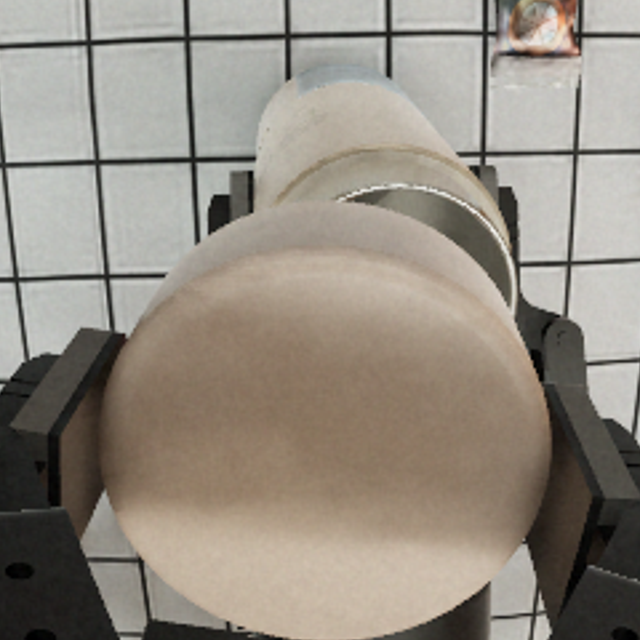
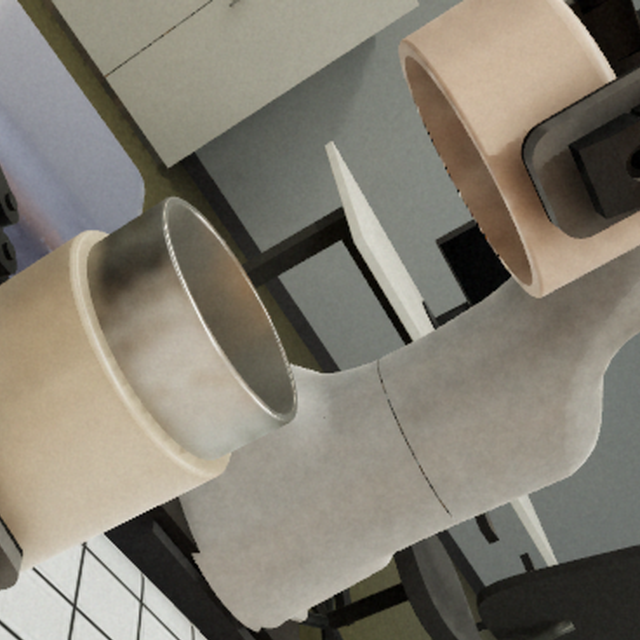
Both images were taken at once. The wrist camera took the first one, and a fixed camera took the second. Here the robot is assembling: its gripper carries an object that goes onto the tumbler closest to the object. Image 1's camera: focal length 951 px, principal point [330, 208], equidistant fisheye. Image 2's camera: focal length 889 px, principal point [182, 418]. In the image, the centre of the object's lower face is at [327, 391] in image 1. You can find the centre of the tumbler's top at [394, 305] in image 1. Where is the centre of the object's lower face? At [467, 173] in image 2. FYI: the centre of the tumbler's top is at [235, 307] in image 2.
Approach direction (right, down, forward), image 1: [-0.06, -0.28, 0.96]
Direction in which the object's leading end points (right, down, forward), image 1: [0.03, -0.25, 0.97]
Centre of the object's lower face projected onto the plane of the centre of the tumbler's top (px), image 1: [312, 273]

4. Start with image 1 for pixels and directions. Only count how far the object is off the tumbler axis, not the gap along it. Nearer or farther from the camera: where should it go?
farther

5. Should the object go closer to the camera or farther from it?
Farther

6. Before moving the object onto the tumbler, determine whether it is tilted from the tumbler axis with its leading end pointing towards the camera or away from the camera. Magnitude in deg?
3 degrees away

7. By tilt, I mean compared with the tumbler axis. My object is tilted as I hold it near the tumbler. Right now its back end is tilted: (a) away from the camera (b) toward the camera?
b
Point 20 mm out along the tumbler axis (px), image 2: [314, 262]
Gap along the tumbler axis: 55.8 mm
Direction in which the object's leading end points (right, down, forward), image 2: [-0.84, 0.47, 0.26]

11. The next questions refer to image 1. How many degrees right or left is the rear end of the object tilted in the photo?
5° left.

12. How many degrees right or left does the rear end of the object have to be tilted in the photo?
5° right.
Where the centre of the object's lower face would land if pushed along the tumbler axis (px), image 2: [251, 295]

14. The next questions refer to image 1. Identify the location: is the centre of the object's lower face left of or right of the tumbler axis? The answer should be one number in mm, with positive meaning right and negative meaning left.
-15.8

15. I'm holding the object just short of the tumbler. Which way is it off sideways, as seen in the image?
Left.
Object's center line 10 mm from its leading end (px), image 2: [509, 148]
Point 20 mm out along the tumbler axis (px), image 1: [406, 342]

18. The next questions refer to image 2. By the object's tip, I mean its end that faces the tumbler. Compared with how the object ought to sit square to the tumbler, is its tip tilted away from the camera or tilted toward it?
Toward it

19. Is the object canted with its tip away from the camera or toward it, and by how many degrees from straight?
Tip toward the camera, 5°
